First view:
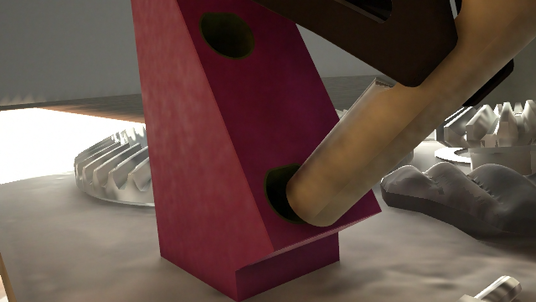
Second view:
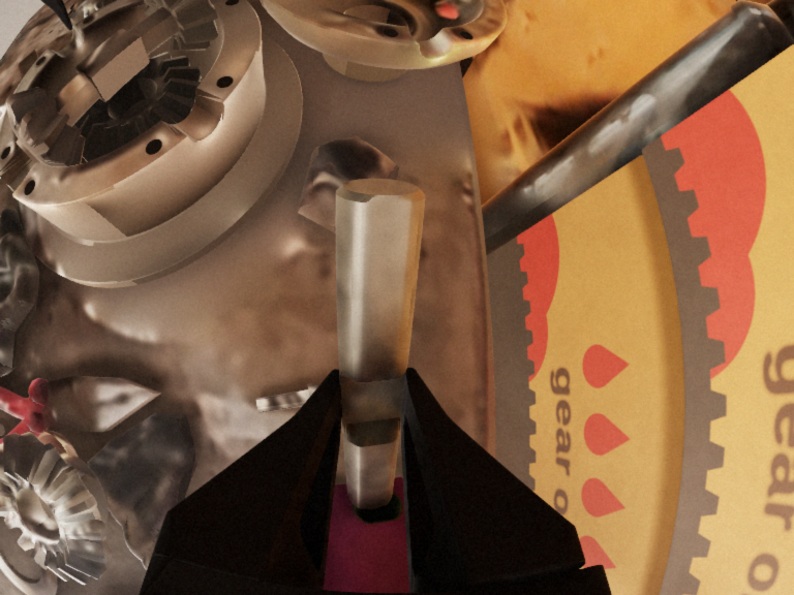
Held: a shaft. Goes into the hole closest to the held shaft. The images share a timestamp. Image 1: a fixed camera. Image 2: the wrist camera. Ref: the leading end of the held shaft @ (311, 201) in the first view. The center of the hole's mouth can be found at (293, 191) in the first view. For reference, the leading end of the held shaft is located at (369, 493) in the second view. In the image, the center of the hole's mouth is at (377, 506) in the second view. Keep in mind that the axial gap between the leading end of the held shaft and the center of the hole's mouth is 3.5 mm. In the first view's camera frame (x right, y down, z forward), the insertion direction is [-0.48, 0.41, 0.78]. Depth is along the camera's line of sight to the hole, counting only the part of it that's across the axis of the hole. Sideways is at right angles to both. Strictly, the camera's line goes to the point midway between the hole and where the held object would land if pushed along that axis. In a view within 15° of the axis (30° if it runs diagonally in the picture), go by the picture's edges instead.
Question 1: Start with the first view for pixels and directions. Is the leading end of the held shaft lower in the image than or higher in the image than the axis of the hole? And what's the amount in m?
lower, 0.006 m
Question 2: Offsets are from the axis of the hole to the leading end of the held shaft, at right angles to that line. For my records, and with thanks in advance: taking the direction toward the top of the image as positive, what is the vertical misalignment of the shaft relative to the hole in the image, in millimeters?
-6 mm
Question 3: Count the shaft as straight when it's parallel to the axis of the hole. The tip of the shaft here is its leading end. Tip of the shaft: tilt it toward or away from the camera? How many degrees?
Away, 5°
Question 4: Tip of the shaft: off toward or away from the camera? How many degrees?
Toward, 5°
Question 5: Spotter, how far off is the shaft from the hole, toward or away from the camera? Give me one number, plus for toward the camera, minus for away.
-1 mm
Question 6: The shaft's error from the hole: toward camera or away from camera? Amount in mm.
Away from camera, 1 mm.
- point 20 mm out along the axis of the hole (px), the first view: (328, 168)
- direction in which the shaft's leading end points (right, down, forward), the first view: [-0.43, 0.59, 0.68]
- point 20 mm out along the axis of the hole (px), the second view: (379, 477)
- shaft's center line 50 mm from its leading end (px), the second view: (371, 426)
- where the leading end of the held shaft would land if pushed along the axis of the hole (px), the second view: (369, 497)
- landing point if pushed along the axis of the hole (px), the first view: (305, 205)
